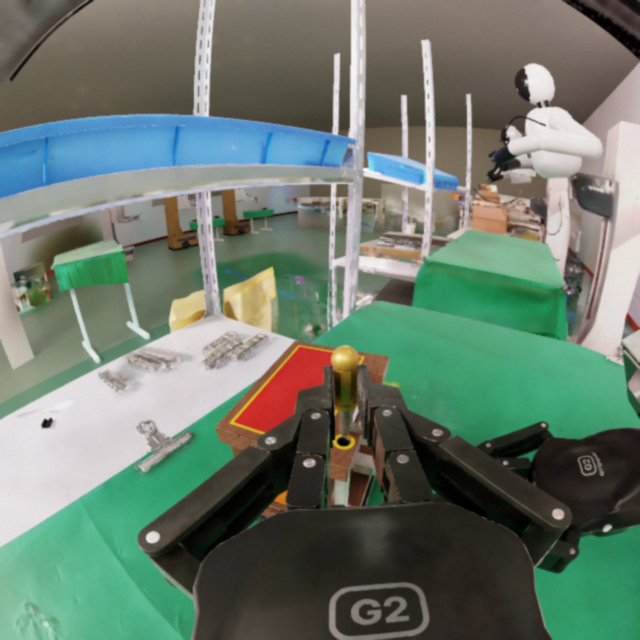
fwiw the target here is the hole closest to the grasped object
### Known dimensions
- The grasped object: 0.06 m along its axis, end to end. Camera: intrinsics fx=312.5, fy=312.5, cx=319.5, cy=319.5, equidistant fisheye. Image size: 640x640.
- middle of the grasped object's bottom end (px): (344, 434)
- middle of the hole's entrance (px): (343, 441)
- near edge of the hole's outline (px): (343, 445)
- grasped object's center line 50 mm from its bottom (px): (345, 364)
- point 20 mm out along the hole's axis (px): (344, 417)
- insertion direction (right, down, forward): [0.02, 0.91, 0.42]
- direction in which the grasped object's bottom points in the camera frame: [0.04, 0.91, 0.41]
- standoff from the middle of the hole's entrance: 1.9 mm
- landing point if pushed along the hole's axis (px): (344, 436)
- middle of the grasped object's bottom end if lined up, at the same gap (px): (343, 439)
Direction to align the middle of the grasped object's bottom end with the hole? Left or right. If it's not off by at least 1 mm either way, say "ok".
ok
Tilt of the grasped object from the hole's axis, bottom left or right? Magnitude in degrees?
right, 1°
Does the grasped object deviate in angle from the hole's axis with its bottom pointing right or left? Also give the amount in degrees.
right, 1°
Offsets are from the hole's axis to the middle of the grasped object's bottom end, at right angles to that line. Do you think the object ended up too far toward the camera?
No
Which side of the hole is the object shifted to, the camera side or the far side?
The far side, 4.2 mm.
